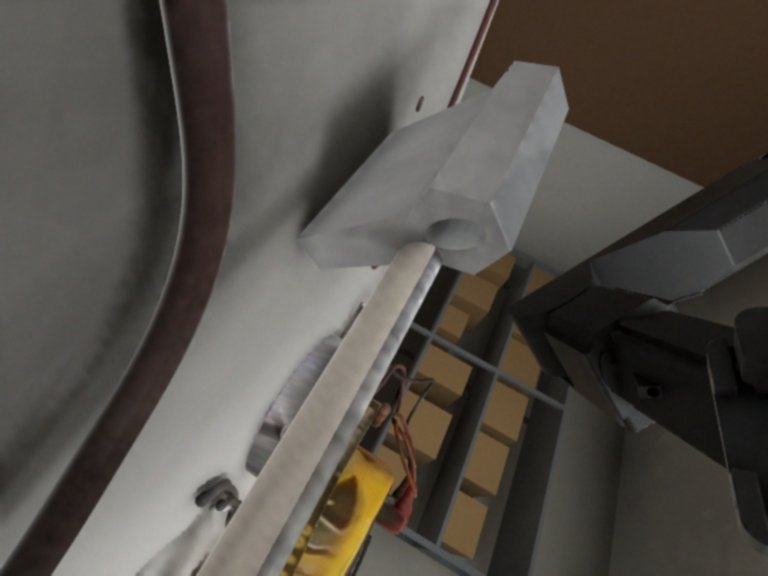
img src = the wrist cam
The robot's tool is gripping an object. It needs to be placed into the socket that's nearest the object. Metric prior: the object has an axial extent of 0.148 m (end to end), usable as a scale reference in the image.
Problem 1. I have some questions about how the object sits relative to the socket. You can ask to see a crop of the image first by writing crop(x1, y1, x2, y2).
crop(270, 150, 570, 450)
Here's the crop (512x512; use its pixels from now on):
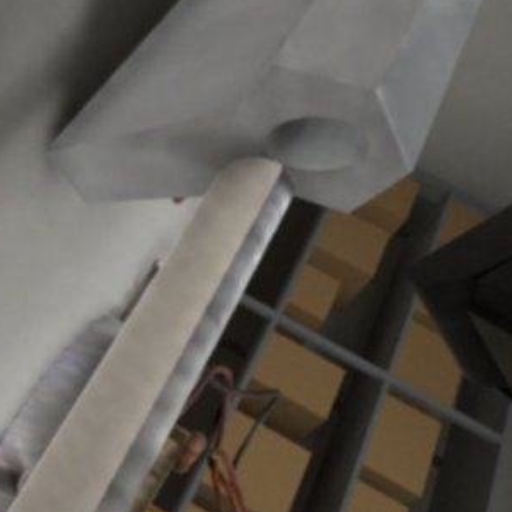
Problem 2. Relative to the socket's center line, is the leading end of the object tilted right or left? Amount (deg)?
Left, 0.7°
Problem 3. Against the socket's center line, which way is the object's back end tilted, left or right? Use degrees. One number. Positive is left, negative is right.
-0.7
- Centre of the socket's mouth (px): [313, 145]
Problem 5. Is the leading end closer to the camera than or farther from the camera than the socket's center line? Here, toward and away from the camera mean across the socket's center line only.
Farther
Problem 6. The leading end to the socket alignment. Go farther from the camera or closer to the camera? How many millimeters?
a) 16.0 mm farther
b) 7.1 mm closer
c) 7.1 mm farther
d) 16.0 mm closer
b
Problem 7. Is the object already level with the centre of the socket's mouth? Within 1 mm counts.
Yes
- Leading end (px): [258, 171]
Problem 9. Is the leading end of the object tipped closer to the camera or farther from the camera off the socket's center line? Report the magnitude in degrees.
Farther, 0.6°
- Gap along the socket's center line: 0.7 mm
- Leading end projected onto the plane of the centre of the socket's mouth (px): [261, 167]
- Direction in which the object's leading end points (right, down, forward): [0.44, -0.72, 0.54]
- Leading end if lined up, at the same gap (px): [311, 149]
